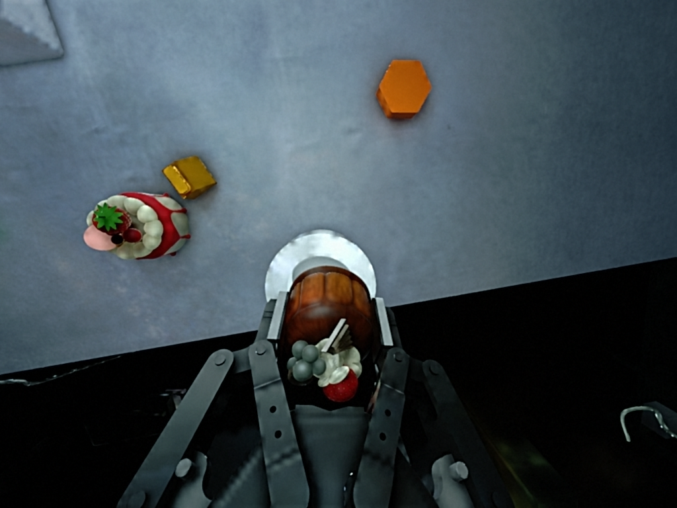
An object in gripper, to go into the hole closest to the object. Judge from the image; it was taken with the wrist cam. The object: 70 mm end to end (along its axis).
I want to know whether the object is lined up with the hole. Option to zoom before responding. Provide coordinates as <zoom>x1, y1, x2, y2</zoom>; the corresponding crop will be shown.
<zoom>230, 190, 430, 390</zoom>
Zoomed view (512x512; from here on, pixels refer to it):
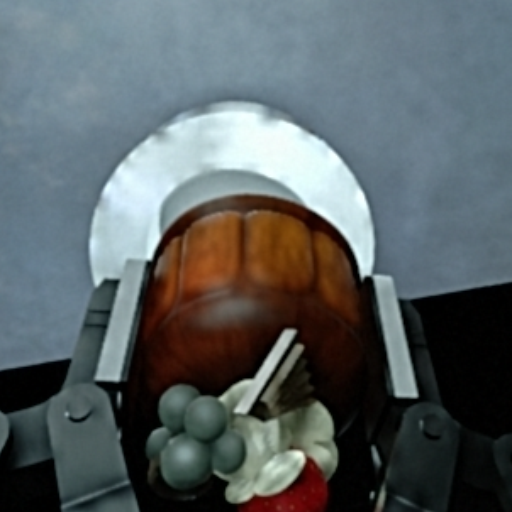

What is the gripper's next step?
Swing the object's back end 3° right and 12° to the near side, pivoting on its leading end. Move the object 6.5 mm left and 5.5 mm to the far side. Then guide it straight in.
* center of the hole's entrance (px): (234, 253)
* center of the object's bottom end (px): (254, 285)
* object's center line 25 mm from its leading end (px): (251, 340)
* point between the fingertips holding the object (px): (257, 295)
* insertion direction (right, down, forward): [-0.07, -0.18, 0.98]
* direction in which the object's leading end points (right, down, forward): [-0.01, -0.38, 0.92]
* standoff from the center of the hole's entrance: 45.9 mm
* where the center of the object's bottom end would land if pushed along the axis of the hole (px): (251, 239)
